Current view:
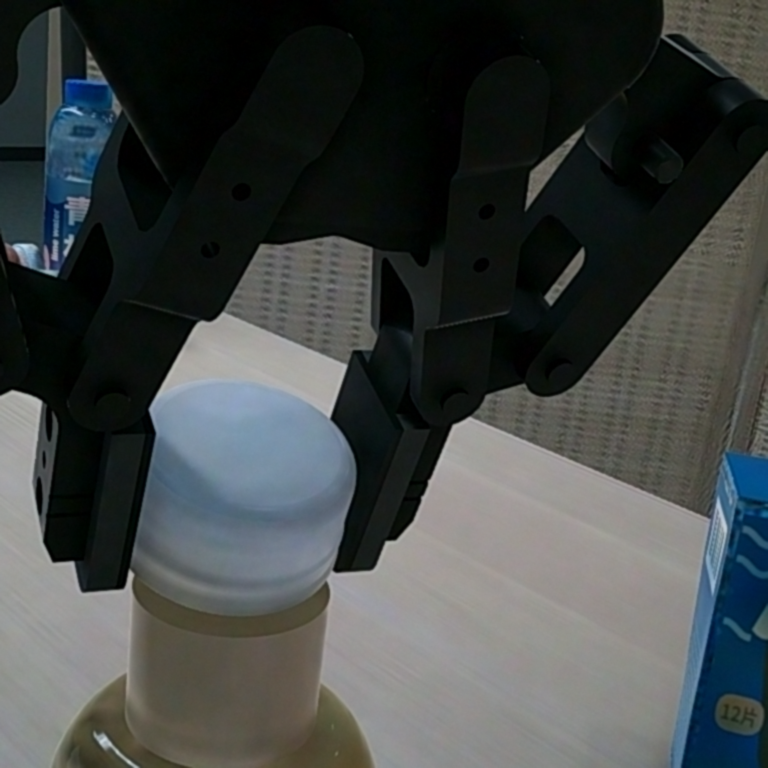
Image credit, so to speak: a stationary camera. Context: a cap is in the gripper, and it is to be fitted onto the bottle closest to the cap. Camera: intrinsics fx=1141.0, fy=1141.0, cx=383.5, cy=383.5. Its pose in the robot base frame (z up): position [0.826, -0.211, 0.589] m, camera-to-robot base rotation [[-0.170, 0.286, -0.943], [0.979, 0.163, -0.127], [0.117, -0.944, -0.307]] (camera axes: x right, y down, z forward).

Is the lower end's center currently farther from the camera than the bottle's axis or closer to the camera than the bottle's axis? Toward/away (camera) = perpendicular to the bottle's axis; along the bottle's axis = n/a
farther
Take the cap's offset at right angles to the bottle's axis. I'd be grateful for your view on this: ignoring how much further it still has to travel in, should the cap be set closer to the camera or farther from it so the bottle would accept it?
closer
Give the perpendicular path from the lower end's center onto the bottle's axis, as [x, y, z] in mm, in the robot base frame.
[4.5, 3.3, 0.0]
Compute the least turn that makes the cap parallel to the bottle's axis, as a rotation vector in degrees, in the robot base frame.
[11, -14, 0]
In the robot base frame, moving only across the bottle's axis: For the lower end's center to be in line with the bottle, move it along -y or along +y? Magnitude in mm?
+y, 3.3 mm
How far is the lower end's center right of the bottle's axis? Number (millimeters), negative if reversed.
-2.0
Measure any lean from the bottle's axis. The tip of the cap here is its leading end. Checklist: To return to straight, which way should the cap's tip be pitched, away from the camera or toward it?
The tip should be pitched 17° toward the camera.
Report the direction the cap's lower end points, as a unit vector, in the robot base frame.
[-0.25, -0.20, -0.95]
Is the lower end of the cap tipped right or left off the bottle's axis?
left
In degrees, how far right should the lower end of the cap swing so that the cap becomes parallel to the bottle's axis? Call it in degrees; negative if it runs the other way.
7
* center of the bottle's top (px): (232, 585)
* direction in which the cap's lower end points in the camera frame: [-0.26, 0.79, 0.55]
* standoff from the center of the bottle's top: 8.1 mm
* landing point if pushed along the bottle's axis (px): (222, 570)
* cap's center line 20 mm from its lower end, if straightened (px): (234, 427)
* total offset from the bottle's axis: 5.6 mm
